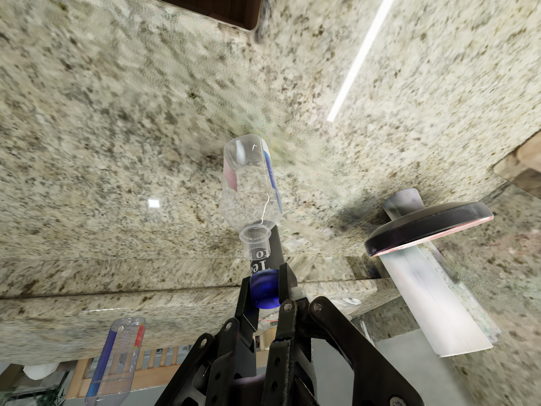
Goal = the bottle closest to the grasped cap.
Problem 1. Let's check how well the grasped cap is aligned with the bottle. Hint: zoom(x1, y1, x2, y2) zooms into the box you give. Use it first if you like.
zoom(200, 200, 300, 300)
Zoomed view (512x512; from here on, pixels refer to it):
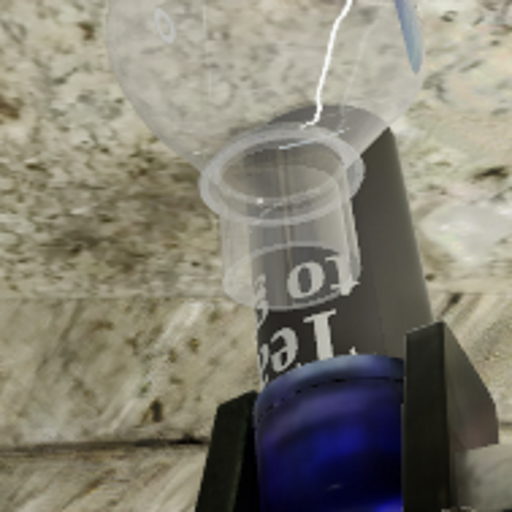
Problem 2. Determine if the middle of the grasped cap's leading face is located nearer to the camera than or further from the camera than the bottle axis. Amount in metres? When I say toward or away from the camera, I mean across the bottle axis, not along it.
further, 0.0004 m
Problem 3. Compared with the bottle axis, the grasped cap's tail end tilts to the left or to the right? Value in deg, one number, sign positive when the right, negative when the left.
-1
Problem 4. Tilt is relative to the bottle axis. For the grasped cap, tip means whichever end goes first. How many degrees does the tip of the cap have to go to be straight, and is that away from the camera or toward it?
5°, toward the camera
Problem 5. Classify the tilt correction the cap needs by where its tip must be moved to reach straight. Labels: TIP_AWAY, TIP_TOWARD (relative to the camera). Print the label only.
TIP_TOWARD
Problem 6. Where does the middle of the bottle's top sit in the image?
(292, 277)
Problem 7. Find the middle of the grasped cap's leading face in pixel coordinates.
(345, 401)
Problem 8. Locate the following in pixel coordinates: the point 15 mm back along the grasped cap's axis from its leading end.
(356, 493)
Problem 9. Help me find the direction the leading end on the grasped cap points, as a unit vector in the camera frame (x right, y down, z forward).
[-0.12, -0.66, 0.74]
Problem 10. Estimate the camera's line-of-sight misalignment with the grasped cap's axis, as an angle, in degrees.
63°
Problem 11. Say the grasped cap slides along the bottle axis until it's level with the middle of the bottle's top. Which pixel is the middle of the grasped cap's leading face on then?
(327, 273)
